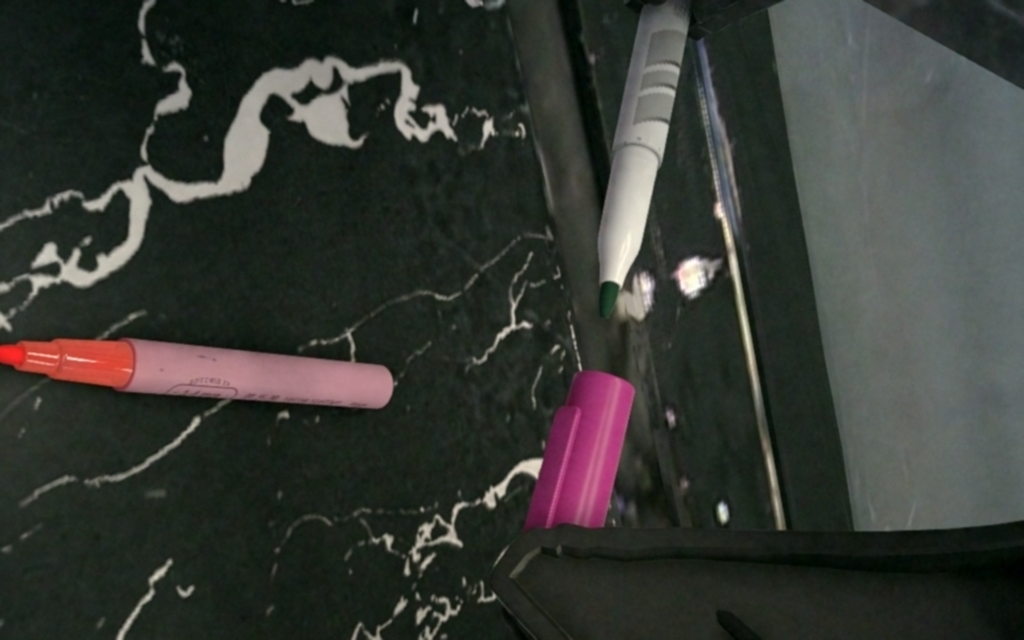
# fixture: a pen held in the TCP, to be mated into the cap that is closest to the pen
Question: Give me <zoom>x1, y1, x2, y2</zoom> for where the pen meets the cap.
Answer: <zoom>430, 110, 770, 450</zoom>
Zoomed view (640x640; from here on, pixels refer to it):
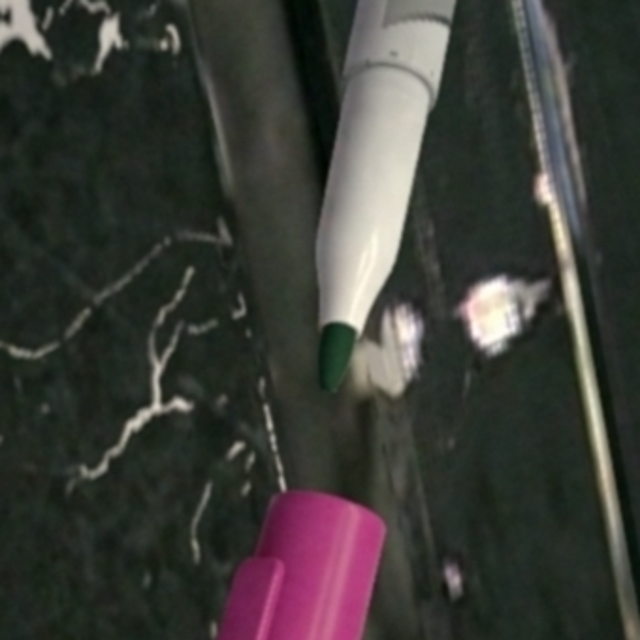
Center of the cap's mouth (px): (328, 514)
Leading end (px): (327, 391)
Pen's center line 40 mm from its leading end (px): (393, 63)
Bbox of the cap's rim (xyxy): [279, 493, 377, 533]
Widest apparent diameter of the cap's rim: 101 px
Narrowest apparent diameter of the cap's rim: 32 px
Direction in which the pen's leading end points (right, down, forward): [-0.21, 0.85, -0.48]
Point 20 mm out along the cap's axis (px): (377, 319)
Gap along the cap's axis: 12.9 mm
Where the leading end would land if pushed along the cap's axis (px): (294, 517)
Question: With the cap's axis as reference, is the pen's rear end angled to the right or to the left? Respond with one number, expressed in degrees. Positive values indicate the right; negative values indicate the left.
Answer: -2.7
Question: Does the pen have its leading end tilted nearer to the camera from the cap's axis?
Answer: Yes
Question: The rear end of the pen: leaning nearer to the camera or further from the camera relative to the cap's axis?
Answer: Further
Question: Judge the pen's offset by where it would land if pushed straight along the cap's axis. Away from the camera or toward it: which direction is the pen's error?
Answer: Away from the camera.
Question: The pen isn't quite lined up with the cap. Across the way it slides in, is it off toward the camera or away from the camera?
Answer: away
